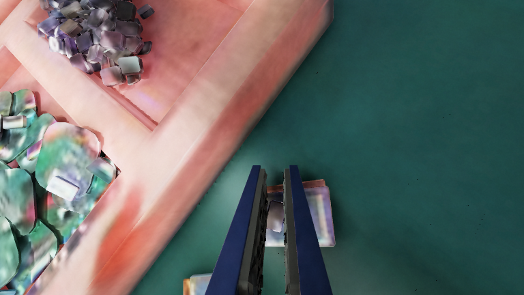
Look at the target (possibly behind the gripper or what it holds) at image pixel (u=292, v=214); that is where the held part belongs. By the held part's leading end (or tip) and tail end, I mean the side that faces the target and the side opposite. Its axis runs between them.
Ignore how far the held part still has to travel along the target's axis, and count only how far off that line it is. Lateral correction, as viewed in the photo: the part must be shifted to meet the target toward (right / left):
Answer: Right

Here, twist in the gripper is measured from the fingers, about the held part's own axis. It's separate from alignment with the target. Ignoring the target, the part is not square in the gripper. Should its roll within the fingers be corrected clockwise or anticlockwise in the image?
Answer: Anticlockwise
